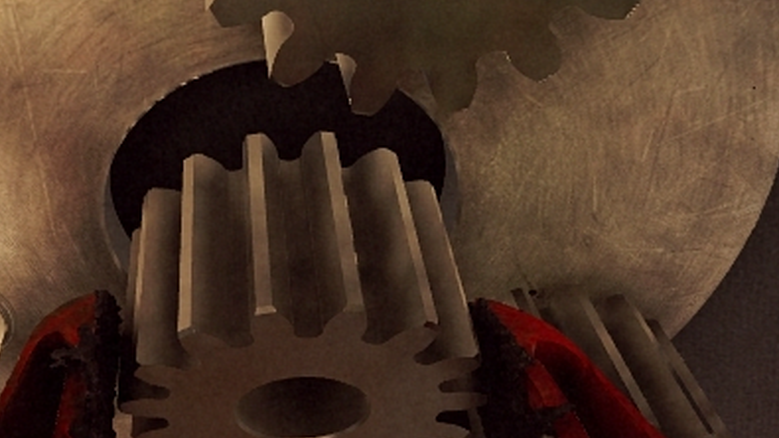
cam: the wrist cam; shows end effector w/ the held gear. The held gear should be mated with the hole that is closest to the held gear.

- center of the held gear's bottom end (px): [286, 239]
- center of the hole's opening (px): [280, 216]
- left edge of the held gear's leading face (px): [135, 253]
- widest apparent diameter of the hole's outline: 356 px
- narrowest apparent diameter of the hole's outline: 277 px
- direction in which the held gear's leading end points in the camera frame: [0.00, -0.68, 0.74]
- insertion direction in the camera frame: [0.00, -0.53, 0.85]
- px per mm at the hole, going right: 7.0
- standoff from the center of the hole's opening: 4.6 mm
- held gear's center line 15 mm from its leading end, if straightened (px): [295, 320]
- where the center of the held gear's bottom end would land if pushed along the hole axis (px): [283, 218]
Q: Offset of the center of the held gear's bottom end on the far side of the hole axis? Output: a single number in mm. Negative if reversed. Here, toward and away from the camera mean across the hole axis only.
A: 0.4
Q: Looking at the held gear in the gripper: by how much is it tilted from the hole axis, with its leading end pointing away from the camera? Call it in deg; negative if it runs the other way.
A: -10
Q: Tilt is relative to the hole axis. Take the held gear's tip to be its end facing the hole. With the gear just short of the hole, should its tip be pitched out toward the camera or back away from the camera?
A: Back away from the camera
